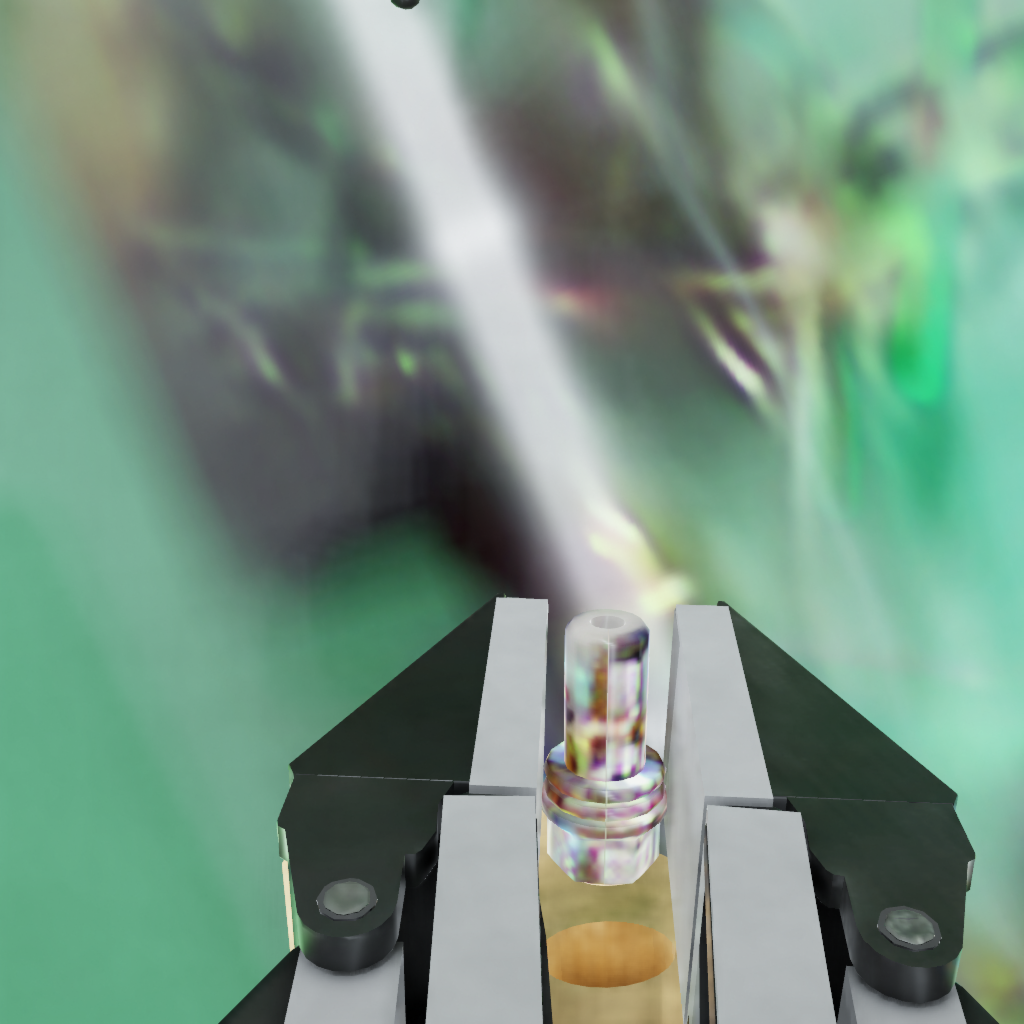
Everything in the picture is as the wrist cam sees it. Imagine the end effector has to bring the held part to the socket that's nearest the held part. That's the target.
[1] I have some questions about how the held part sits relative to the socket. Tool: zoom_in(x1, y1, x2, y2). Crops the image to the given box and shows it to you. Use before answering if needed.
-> zoom_in(310, 464, 870, 1024)
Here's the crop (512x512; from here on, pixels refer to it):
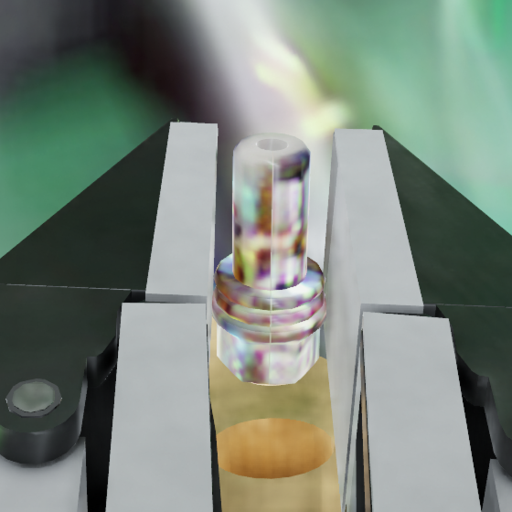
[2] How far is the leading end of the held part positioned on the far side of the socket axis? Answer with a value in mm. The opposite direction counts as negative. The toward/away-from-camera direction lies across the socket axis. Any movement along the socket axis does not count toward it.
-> 4.7
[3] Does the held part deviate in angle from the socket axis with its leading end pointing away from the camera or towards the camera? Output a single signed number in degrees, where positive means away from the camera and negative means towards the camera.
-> 10
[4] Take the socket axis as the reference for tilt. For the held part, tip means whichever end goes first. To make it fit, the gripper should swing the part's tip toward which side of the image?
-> Right
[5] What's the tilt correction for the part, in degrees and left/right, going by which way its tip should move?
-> 4° right
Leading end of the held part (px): [267, 361]
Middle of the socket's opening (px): [270, 446]
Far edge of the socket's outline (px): [269, 418]
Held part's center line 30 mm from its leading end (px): [271, 152]
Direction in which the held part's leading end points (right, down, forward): [0.00, 0.96, 0.29]
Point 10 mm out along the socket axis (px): [266, 372]
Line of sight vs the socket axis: 63 degrees
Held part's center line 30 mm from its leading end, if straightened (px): [253, 140]
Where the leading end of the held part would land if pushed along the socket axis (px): [271, 429]
